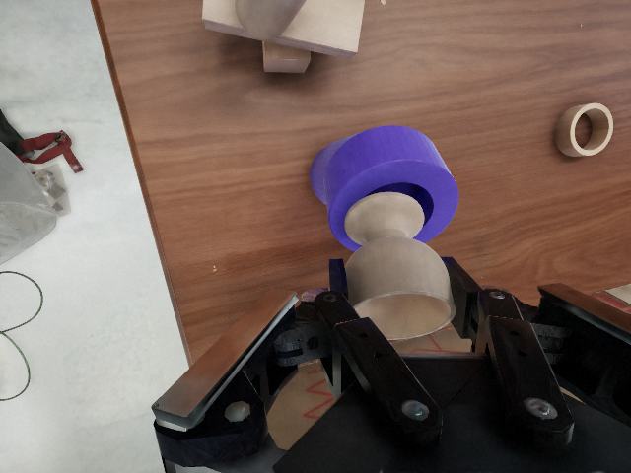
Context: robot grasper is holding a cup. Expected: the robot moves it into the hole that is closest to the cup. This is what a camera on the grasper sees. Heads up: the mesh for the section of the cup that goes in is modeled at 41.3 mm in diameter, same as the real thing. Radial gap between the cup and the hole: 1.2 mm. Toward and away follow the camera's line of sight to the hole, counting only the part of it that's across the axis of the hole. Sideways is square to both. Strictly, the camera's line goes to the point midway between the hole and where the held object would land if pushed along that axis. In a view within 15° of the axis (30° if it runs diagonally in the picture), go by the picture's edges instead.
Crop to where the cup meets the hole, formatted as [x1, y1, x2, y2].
[260, 120, 490, 350]
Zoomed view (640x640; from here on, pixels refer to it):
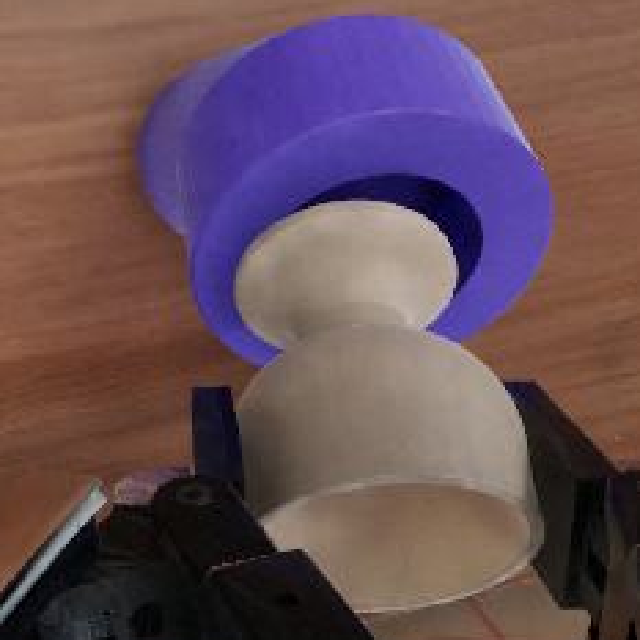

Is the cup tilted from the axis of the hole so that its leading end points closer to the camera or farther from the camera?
closer

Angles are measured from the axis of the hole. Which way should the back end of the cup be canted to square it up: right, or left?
It should be canted right.

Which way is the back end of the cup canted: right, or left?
It's canted left.

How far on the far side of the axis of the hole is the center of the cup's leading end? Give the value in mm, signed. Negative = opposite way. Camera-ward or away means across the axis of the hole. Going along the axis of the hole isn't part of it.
-3.7

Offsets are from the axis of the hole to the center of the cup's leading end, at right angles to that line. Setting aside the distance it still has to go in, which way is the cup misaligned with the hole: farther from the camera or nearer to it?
Nearer

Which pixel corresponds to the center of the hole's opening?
[370, 263]

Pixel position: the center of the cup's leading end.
[342, 275]

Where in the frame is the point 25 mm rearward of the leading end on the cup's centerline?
[359, 381]

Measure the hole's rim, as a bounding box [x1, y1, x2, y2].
[260, 173, 483, 338]

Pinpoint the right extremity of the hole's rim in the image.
[482, 227]

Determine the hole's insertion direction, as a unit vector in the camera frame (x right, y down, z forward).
[-0.07, -0.72, 0.69]

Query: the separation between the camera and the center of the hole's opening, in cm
19.1 cm

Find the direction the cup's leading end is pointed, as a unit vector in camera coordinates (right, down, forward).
[0.01, -0.77, 0.63]

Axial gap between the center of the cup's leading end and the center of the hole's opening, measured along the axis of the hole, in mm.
4.3 mm

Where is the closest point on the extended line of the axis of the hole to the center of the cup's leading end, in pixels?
[375, 278]

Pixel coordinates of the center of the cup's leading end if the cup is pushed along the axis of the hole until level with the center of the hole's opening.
[337, 259]

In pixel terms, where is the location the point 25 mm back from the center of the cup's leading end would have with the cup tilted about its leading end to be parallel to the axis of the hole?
[371, 373]
